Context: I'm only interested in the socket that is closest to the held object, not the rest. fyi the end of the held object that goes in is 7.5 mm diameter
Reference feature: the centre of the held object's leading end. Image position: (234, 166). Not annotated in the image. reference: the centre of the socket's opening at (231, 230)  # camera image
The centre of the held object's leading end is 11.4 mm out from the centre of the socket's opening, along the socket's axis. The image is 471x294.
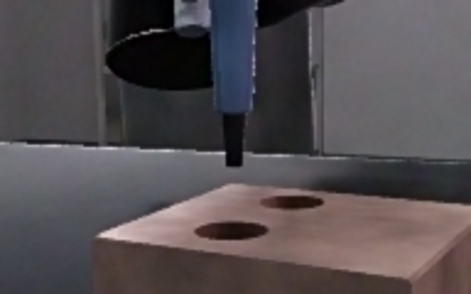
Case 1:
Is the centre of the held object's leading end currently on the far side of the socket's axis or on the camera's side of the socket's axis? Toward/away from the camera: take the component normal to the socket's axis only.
camera's side
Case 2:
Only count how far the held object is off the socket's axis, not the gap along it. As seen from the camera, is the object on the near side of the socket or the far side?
near
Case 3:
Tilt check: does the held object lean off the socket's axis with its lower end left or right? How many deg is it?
0.5° left
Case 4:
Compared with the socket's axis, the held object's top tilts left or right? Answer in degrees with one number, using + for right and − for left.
+0.5
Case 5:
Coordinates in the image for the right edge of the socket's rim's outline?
(269, 229)
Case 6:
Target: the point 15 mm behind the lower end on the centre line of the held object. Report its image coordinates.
(233, 70)
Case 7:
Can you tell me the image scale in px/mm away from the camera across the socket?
1.5
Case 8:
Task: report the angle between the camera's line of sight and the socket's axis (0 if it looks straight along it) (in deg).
75.5
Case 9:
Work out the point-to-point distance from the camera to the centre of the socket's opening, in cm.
14.5 cm
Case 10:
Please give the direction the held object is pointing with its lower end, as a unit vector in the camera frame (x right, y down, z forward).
[0.01, 0.99, 0.15]
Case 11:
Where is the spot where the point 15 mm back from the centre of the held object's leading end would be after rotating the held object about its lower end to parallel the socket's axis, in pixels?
(232, 70)
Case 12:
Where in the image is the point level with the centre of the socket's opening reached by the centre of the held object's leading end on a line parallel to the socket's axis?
(235, 237)
